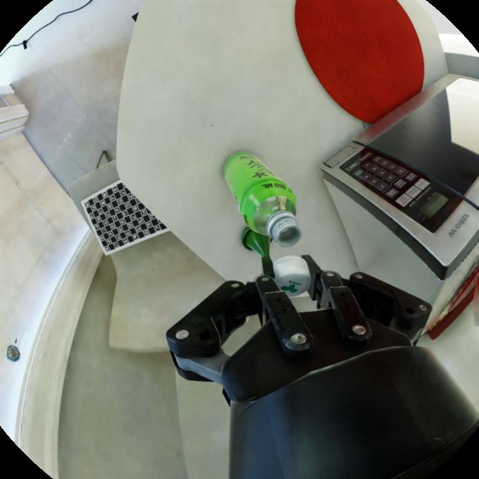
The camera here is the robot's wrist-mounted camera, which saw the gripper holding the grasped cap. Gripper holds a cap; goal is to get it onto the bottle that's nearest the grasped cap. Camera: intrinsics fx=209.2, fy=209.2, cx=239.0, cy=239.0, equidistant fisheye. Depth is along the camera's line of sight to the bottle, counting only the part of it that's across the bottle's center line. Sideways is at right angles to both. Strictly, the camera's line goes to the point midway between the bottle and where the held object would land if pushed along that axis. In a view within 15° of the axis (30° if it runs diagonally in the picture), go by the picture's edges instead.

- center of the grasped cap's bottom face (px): (288, 268)
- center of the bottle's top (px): (289, 236)
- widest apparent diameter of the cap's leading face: 38 px
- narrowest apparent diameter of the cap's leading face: 25 px
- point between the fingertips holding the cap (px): (285, 266)
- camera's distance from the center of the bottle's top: 19.3 cm
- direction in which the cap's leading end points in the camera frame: [0.01, -0.64, 0.76]
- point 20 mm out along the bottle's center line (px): (298, 250)
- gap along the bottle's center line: 37 mm
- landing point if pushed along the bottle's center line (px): (273, 240)

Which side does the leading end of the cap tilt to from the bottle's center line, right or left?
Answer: right

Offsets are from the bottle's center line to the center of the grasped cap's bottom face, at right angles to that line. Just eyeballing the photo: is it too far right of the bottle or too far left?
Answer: It's too far left.
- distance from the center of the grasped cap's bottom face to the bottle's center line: 16 mm
